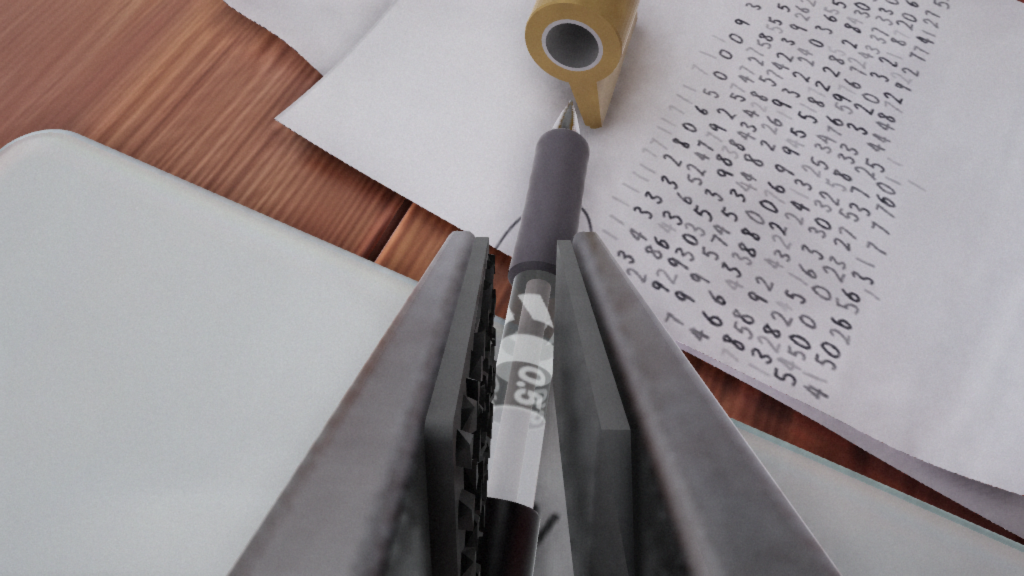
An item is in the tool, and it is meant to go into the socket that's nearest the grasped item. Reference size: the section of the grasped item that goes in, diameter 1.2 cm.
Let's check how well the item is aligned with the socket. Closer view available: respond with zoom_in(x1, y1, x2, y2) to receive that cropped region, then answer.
zoom_in(350, 0, 690, 340)
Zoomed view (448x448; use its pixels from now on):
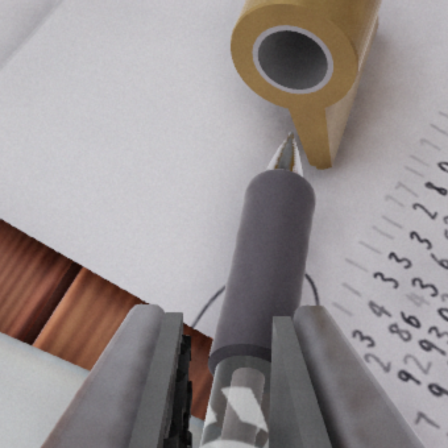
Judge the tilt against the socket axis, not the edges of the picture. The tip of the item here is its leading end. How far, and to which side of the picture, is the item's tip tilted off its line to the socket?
6.2° to the left
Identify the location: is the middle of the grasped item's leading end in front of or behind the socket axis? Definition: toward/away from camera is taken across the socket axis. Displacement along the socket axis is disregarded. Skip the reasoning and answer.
Behind
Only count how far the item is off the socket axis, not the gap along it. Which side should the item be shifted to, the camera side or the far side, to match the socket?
The camera side, 6.0 mm.
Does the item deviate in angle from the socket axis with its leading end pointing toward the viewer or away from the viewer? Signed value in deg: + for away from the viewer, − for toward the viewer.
12.4
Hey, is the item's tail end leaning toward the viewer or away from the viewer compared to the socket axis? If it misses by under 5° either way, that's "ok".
Toward
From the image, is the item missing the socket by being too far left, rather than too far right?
No
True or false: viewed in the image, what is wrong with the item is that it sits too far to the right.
True
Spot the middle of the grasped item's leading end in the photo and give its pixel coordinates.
[291, 132]
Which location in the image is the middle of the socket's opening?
[292, 61]
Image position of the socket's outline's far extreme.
[283, 86]
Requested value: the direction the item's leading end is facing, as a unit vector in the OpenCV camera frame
[0.17, -0.82, 0.55]
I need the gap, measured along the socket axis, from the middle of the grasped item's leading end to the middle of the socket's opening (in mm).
9.6 mm
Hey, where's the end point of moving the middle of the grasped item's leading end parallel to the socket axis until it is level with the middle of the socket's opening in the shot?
[305, 93]
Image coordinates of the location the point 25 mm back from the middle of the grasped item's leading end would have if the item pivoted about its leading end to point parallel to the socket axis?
[250, 245]
